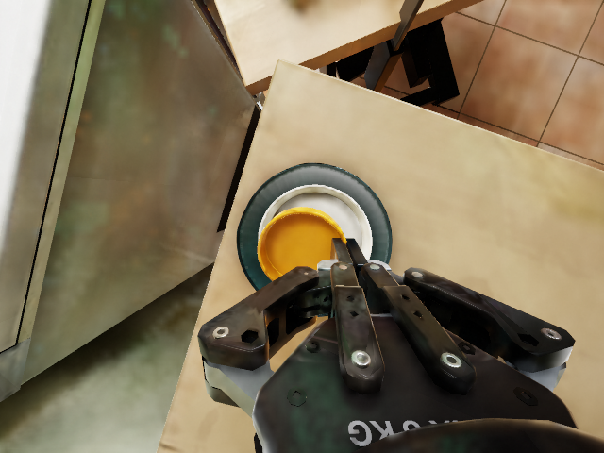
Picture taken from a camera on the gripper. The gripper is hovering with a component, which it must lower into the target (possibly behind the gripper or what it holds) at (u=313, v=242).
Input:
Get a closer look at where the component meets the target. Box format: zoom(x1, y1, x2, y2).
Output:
zoom(190, 110, 400, 320)
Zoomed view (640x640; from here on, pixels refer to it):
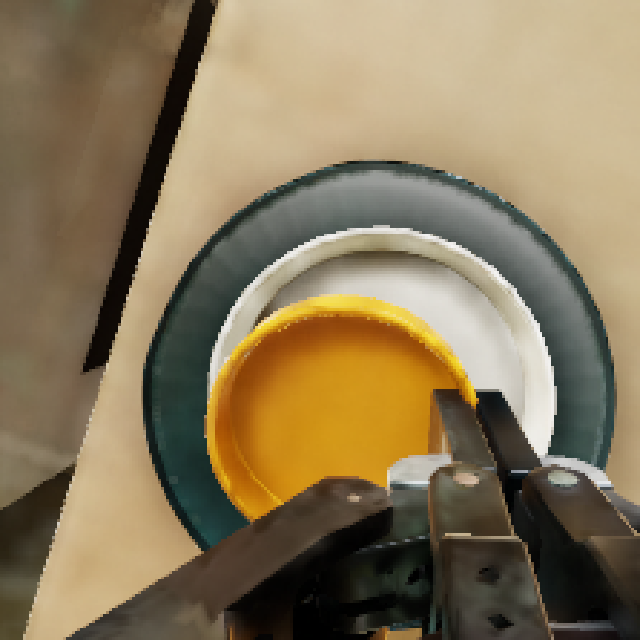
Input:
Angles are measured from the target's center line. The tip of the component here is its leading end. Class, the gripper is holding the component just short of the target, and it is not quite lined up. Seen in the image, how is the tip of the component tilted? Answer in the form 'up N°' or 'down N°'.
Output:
up 12.5°
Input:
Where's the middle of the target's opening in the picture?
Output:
(377, 403)
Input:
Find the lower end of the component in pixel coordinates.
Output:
(346, 416)
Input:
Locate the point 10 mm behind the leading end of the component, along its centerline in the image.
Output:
(342, 435)
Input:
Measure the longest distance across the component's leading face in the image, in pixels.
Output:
255 px
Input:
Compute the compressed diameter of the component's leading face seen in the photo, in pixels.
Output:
233 px
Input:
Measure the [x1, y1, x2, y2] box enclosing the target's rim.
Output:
[215, 238, 542, 560]
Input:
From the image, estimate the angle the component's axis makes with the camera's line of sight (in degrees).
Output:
24.5°
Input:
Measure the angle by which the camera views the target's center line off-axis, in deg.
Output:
10.7°
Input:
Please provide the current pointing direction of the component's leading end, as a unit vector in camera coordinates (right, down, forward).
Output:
[0.08, -0.33, 0.94]
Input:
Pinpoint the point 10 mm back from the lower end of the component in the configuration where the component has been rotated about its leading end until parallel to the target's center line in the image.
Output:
(344, 426)
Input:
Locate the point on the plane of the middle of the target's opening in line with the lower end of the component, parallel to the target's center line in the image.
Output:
(351, 391)
